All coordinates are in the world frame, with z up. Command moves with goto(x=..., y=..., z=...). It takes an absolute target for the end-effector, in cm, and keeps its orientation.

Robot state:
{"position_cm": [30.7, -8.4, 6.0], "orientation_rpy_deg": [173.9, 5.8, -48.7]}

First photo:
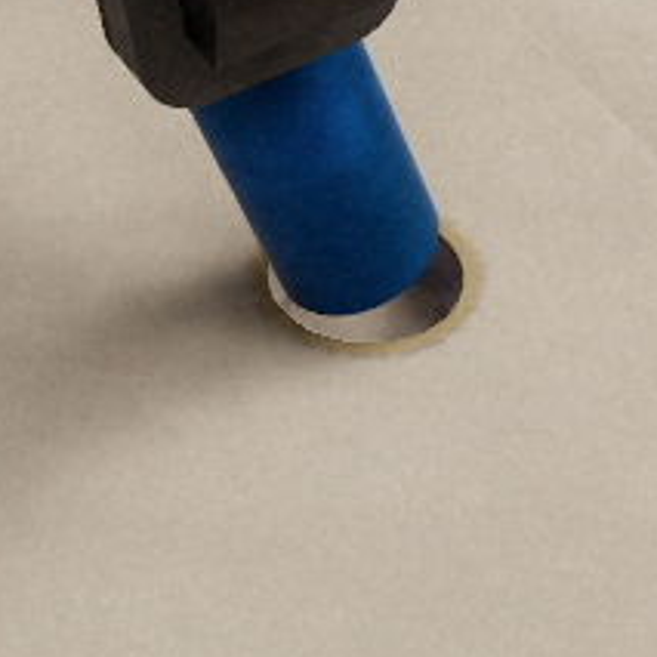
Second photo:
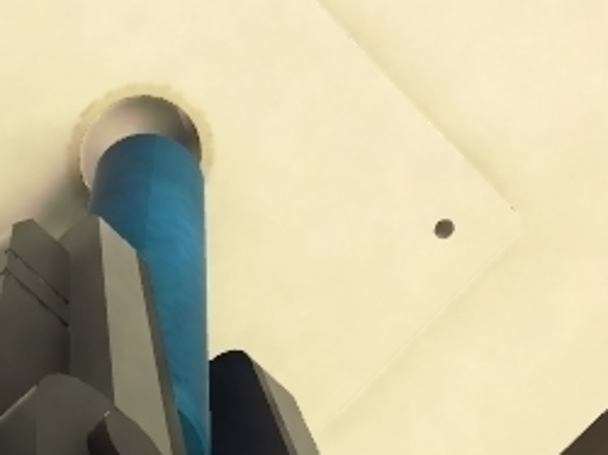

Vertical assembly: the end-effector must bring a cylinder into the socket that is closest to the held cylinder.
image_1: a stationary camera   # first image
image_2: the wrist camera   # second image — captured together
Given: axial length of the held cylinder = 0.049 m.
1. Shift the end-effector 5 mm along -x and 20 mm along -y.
goto(x=30.2, y=-10.4, z=6.0)
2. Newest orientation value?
[173.9, 5.8, -48.7]
